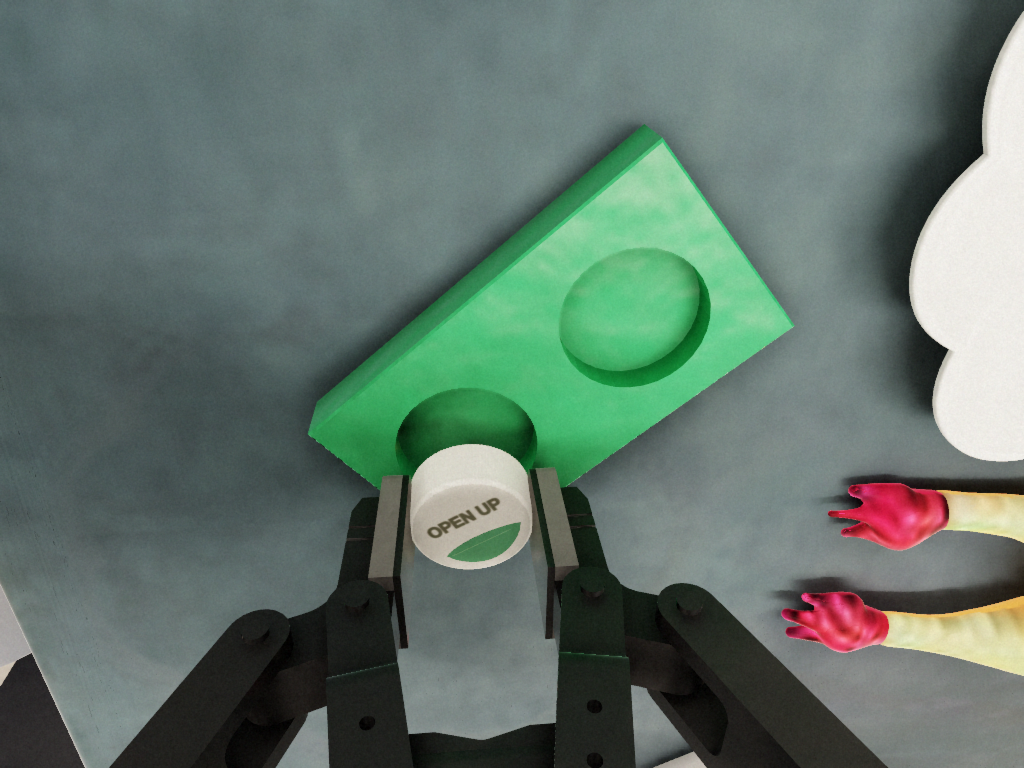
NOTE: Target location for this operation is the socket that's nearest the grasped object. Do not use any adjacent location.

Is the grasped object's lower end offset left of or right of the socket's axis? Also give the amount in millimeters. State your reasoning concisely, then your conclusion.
Leading end at (470, 490), socket at (467, 448)
Gap along the axis ≈ 3.1 mm
Pushed straight in, it lands at (469, 482)
Its miss has a component of 1.0 px right
Scale that way ≈ 3.79 px/mm
Offset = 1.0 / 3.79 = 0.3 mm
=> right, 0.3 mm
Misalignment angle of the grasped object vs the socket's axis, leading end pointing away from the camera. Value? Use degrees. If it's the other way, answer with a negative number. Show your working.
Leading end at (470, 490)
10 mm back along its center line: (471, 517)
If it were straight, that would be at (471, 515)
The difference has a component of 1.7 px away from the camera
At about 3.04 px/mm, that's 1.7 / 3.04 = 0.6 mm
Its back end leans asin(0.6 / 10) = 3° that way, so its leading end points towards the camera
=> -3
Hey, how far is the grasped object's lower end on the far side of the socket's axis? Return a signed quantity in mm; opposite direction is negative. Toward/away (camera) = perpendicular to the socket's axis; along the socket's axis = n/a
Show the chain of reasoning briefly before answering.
Leading end at (470, 490), socket at (467, 448)
Gap along the axis ≈ 3.1 mm
Pushed straight in, it lands at (469, 482)
Its miss has a component of 34.4 px away from the camera
Scale that way ≈ 3.04 px/mm
Offset = 34.4 / 3.04 = 11.3 mm
=> 11.3
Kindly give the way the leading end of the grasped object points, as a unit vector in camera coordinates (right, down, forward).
[-0.08, -0.55, 0.83]
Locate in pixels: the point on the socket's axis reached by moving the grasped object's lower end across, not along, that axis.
(467, 455)
